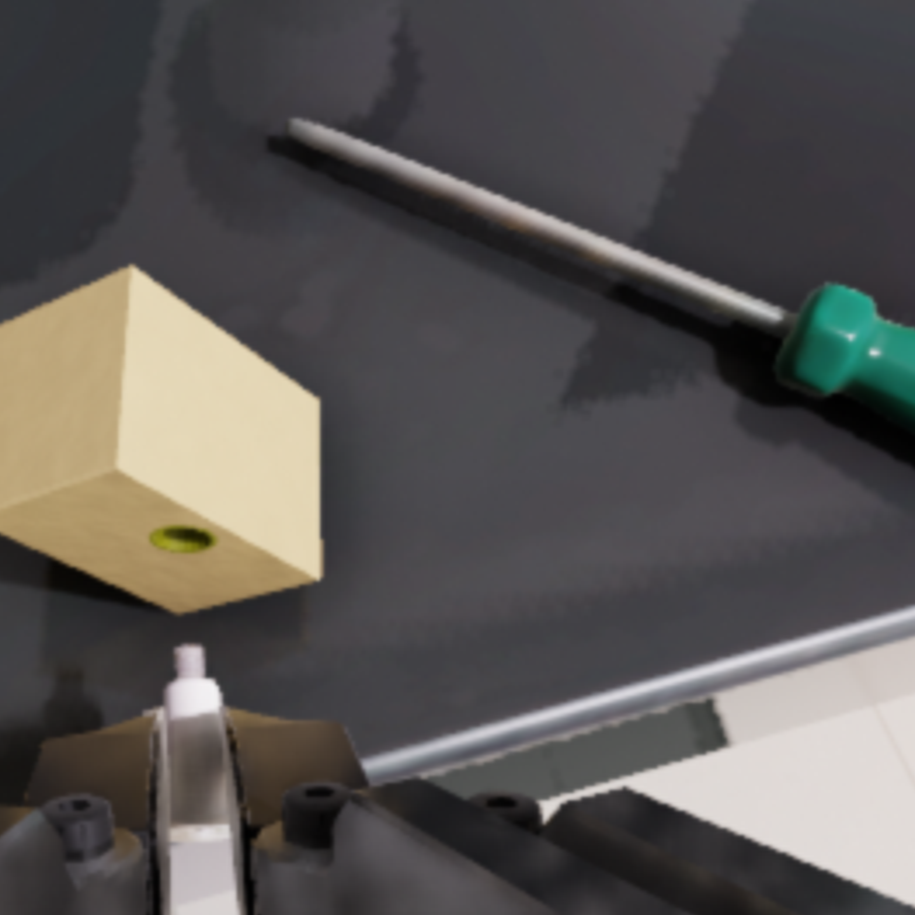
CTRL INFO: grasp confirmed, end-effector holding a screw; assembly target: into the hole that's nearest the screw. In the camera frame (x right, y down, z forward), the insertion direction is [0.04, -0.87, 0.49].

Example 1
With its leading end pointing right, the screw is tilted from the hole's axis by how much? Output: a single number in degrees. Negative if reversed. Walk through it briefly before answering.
Leading end at [188, 647]
20 mm back along its center line: [197, 804]
If it were straight, that would be at [182, 805]
The difference has a component of 15.0 px right
At about 8.15 px/mm, that's 15.0 / 8.15 = 1.8 mm
Its back end leans asin(1.8 / 20) = 5° that way, so its leading end points left
=> -5
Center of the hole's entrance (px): [182, 539]
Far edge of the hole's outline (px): [182, 550]
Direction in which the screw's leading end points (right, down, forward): [-0.06, -0.87, 0.49]
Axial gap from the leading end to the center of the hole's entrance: 16.3 mm
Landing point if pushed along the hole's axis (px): [193, 532]
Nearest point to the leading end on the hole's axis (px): [177, 653]
